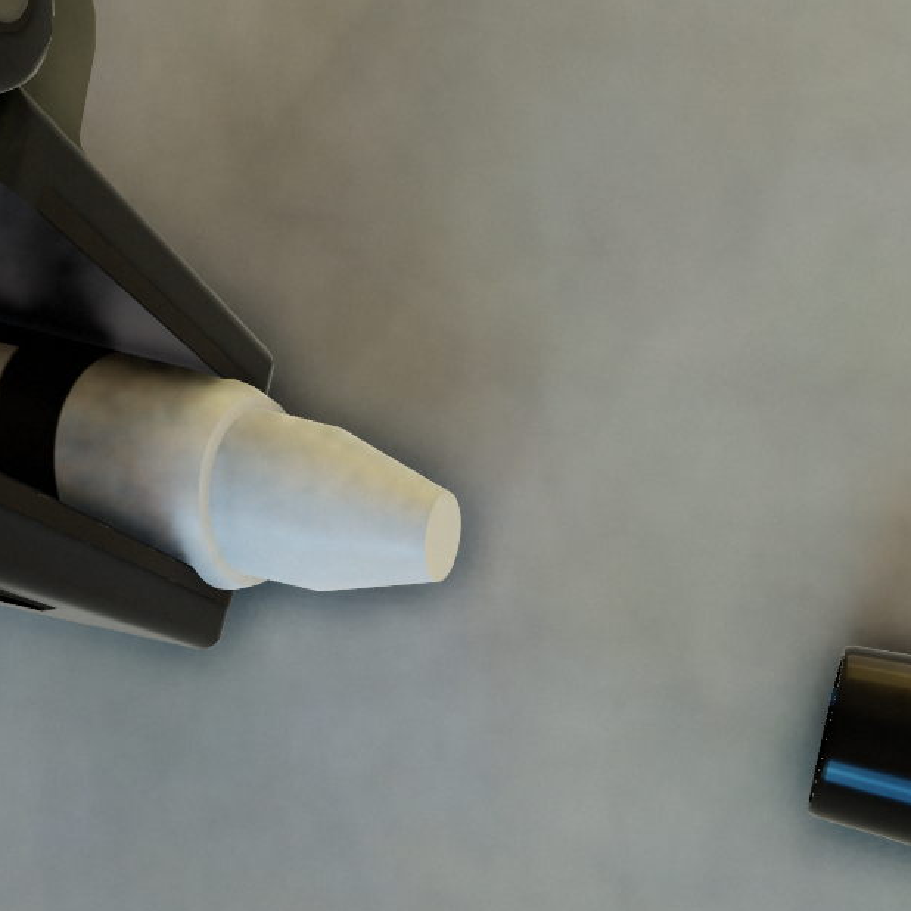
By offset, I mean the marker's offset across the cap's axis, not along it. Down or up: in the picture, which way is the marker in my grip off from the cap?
up
